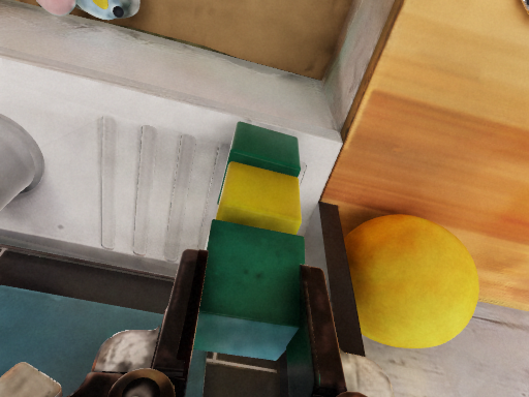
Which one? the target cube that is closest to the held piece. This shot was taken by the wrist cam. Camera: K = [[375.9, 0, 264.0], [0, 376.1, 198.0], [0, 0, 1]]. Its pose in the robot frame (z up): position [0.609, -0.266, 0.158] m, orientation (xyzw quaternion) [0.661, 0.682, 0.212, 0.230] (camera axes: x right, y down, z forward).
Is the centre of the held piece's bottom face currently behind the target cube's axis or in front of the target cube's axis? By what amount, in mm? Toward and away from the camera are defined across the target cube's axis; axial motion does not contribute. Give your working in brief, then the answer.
Leading end at (249, 251), target cube at (251, 244)
Gap along the axis ≈ 8.9 mm
Pushed straight on, it lands at (250, 233)
Its miss has a component of 10.6 px toward the viewer
Scale that way ≈ 2.07 px/mm
Offset = 10.6 / 2.07 = 5.1 mm
Answer: 5.1 mm in front
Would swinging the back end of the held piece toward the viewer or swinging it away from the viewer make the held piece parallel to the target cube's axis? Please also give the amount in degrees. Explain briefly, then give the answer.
If it were straight, the held piece would be seen about 45° from end-on
It's seen about 58° from end-on
Its back end leans 58 - 45 = 13° away from the viewer, so its leading end points toward the viewer
Answer: 13° toward
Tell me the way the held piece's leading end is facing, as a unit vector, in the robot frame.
[-0.23, 0.01, -0.97]
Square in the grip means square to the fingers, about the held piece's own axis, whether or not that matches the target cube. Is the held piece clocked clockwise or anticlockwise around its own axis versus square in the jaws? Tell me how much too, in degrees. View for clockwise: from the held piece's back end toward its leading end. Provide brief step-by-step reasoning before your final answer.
Across its leading end, its midline runs from (205, 243) to (291, 259)
Square in the fingers, that would run from (205, 245) to (291, 257)
So it's rolled about 4° clockwise
Answer: 4° clockwise
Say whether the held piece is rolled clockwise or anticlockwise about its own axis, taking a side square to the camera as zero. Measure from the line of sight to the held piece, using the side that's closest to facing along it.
clockwise
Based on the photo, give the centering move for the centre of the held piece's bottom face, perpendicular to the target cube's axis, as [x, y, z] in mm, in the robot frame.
[5.1, 0.1, 0.0]
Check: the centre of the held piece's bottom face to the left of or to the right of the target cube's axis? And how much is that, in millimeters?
0.4 mm left
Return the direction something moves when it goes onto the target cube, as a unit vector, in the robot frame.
[0.00, 0.00, -1.00]
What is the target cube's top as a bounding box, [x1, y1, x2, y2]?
[204, 204, 302, 278]
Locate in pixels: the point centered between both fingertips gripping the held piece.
(251, 276)
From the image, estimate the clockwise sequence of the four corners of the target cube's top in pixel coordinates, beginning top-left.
(219, 204), (302, 223), (278, 278), (204, 263)
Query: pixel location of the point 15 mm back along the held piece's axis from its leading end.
(245, 293)
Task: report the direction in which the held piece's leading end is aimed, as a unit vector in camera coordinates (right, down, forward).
[0.05, -0.76, 0.65]
